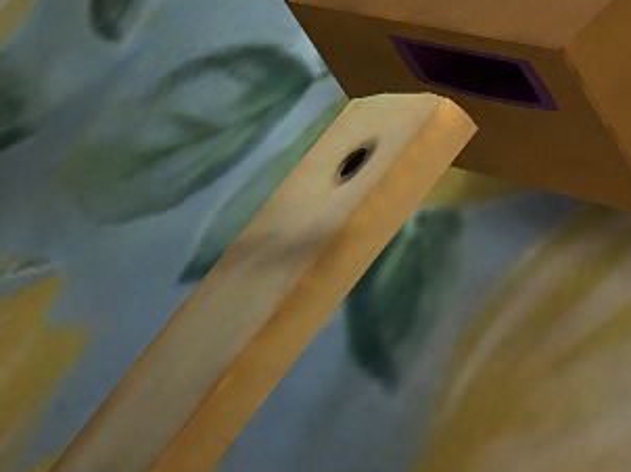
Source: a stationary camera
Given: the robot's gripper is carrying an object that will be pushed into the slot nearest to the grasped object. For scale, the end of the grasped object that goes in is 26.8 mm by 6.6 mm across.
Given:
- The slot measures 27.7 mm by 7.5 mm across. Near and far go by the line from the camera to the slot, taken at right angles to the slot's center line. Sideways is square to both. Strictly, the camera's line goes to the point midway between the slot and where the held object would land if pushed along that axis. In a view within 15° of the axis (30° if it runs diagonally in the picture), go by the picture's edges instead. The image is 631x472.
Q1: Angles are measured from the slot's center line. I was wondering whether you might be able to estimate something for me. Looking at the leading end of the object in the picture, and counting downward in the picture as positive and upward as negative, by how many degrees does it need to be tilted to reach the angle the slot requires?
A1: +7.5°
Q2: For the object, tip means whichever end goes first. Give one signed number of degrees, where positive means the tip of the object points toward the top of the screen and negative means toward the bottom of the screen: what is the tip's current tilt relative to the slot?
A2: 7.5
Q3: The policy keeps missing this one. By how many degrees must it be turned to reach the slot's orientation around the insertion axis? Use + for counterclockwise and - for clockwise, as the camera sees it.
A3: -7.4°
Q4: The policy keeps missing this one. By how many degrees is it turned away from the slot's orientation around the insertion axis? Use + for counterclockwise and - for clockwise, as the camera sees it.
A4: 7.4°
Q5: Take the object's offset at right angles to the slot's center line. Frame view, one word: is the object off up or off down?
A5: up
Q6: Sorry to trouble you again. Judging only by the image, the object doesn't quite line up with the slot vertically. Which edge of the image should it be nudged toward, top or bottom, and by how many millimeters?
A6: Bottom, 1.6 mm
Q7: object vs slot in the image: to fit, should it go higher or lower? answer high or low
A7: low
